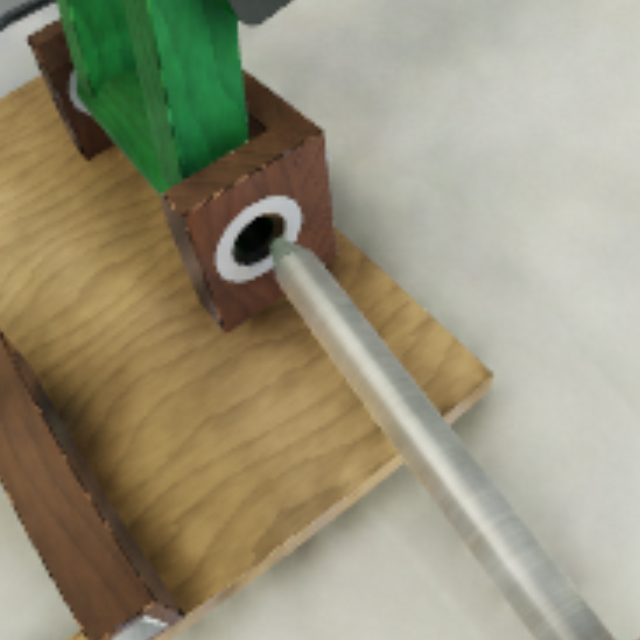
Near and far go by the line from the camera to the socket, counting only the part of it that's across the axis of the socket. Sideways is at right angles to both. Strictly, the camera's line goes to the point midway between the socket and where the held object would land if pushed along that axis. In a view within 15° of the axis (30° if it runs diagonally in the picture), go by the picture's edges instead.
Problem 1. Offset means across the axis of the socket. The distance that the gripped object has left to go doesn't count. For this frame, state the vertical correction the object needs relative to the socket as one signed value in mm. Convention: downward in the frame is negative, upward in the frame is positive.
-2.1 mm
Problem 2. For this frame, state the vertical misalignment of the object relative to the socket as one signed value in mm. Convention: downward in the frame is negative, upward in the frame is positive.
+2.1 mm
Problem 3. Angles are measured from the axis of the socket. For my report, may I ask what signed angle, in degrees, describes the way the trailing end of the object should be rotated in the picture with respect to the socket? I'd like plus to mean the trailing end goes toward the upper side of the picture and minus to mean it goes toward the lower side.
+6°
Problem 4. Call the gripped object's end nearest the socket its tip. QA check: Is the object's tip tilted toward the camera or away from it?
The tip is tilted 9° away from the camera.
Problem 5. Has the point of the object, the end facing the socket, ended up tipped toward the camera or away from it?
Away from it
